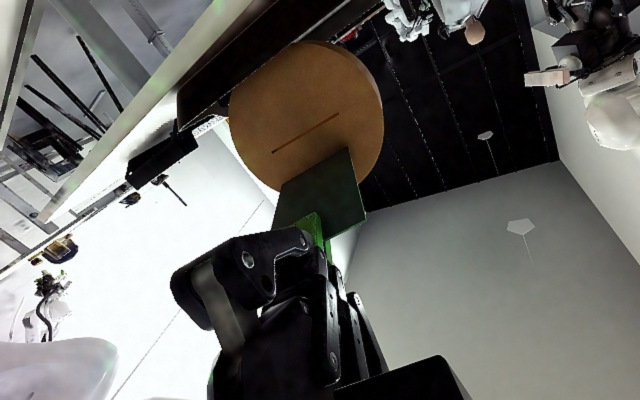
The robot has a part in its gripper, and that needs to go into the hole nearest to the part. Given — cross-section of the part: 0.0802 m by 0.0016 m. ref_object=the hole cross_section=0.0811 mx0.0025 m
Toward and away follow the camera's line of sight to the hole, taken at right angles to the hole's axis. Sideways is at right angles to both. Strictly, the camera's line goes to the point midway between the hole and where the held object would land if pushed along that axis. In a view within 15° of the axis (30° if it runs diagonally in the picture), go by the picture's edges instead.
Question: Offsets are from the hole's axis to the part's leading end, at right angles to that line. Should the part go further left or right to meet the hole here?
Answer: left

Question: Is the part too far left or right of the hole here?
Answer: right

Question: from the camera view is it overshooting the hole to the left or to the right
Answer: to the right

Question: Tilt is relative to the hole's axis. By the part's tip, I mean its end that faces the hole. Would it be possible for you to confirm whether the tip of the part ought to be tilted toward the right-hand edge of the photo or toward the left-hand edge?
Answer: It ought to be tilted toward the right-hand edge.

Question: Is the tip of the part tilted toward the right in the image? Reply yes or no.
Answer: no

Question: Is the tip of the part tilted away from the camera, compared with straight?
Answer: Yes

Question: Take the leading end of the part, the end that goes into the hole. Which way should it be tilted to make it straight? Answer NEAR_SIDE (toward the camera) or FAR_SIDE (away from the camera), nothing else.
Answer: NEAR_SIDE

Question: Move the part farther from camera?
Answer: No
